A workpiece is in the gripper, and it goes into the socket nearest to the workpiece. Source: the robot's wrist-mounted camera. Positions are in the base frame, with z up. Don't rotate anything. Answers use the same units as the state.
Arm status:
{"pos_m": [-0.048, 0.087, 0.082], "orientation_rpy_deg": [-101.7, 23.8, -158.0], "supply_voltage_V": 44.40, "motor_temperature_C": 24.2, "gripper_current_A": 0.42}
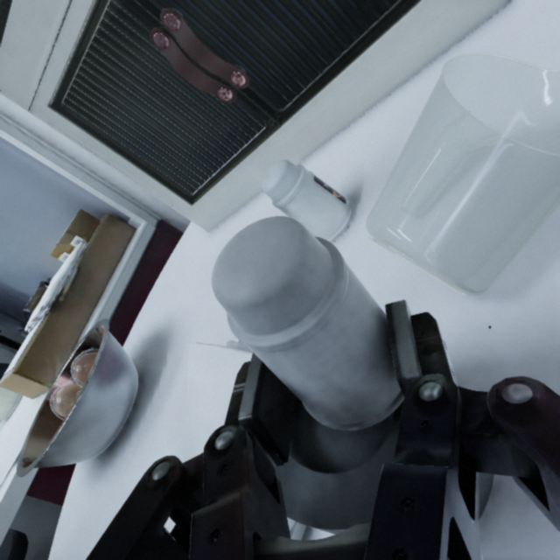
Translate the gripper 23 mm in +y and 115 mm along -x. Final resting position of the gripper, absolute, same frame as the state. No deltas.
[-0.163, 0.110, 0.082]

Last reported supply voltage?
44.40 V
